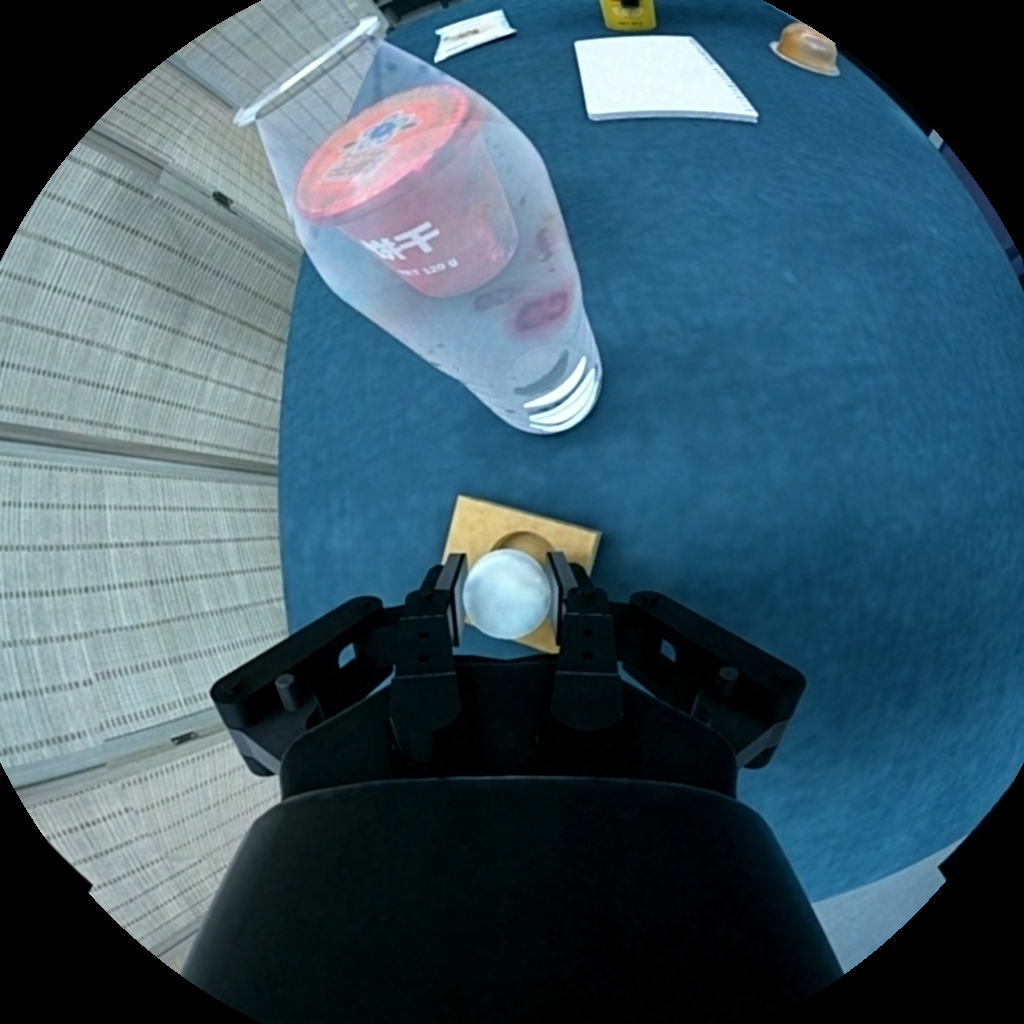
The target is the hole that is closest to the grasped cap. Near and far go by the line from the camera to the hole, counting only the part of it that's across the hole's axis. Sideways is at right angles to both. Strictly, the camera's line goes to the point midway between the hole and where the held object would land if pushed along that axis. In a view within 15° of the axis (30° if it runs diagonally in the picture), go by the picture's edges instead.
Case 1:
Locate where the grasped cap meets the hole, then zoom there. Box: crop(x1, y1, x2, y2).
crop(440, 480, 620, 660)
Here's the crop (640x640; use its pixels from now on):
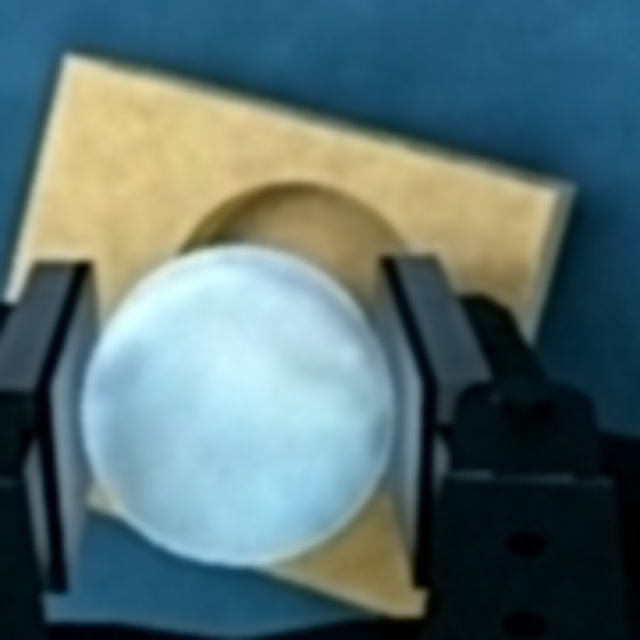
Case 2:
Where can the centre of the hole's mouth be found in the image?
[293, 317]
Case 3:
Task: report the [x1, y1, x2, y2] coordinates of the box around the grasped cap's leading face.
[94, 245, 381, 526]
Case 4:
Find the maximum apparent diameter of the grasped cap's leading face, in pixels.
287 px
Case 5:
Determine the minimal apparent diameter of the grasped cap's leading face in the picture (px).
279 px
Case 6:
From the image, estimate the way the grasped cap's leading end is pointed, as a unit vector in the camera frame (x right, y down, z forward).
[-0.01, 0.03, 1.00]
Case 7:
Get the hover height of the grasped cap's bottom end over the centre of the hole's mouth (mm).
30.2 mm
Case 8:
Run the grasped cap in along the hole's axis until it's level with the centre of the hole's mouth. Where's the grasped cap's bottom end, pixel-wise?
[307, 353]
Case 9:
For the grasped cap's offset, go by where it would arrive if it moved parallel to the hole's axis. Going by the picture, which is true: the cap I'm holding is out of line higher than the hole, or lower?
lower
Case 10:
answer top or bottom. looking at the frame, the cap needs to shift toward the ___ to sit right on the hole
top
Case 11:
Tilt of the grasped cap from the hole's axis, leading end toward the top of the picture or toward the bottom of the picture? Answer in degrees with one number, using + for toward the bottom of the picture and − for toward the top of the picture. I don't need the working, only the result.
-8
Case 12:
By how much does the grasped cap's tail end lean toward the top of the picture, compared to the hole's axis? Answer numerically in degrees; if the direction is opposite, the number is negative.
-8
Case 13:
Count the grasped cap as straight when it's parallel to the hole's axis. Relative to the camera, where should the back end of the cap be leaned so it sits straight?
Away from the camera
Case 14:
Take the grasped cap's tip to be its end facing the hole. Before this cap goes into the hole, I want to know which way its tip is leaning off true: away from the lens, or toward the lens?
Away from the lens
